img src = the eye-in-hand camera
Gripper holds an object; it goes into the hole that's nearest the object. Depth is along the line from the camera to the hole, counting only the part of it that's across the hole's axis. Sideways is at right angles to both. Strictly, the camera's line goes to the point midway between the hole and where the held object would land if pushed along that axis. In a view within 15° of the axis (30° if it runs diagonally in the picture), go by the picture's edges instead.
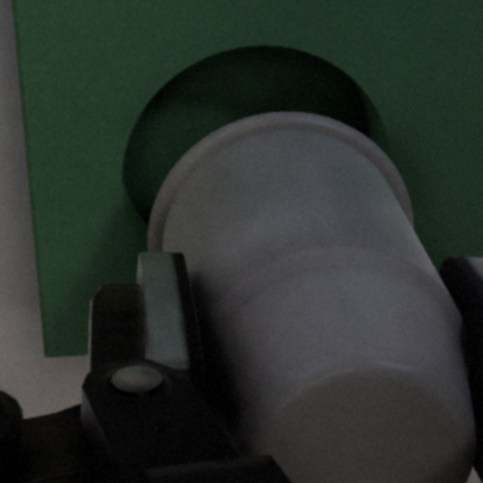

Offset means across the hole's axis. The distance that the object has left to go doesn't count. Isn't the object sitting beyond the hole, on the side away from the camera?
Yes

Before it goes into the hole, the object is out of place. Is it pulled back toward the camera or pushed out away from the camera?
Pushed out

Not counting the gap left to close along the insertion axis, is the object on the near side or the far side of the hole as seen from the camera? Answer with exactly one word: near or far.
far
